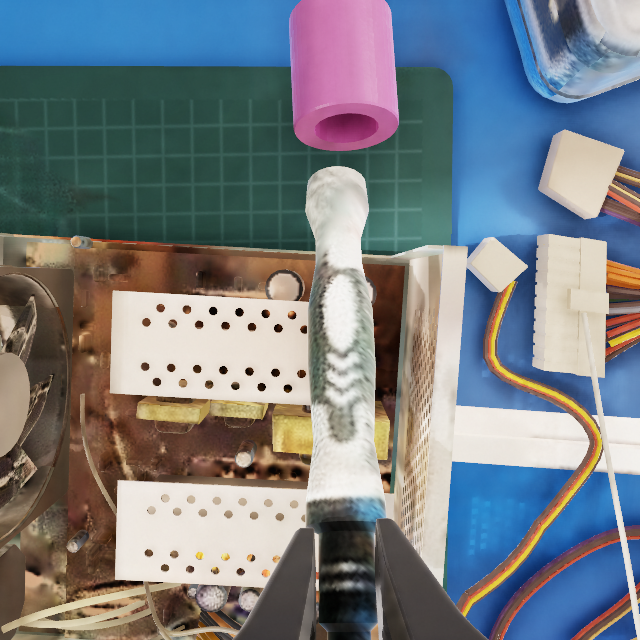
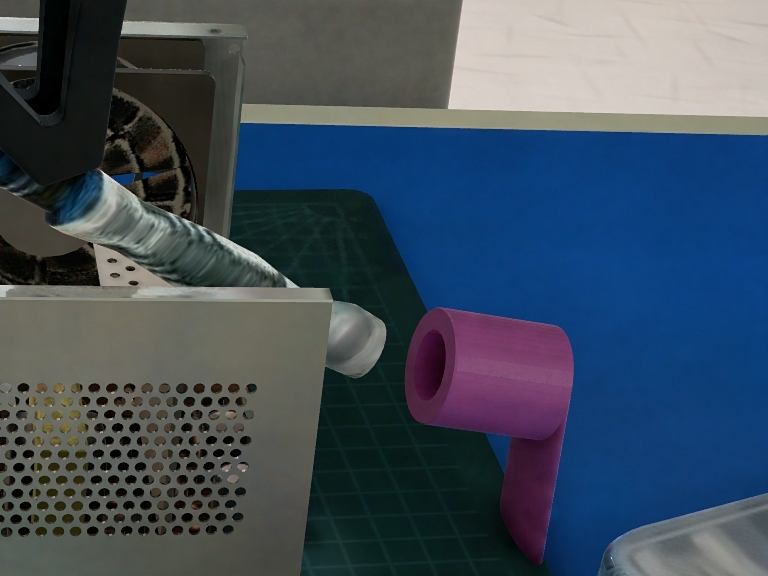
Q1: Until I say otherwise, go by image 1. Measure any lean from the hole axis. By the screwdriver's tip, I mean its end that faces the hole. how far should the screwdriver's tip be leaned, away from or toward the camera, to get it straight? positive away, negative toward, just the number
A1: -17.7°
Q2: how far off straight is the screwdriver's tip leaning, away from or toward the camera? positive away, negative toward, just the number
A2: +17.7°
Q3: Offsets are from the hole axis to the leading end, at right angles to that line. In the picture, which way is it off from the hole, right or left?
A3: left
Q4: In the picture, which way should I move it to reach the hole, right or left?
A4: right
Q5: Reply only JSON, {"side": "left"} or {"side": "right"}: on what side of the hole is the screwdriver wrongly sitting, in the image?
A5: {"side": "left"}
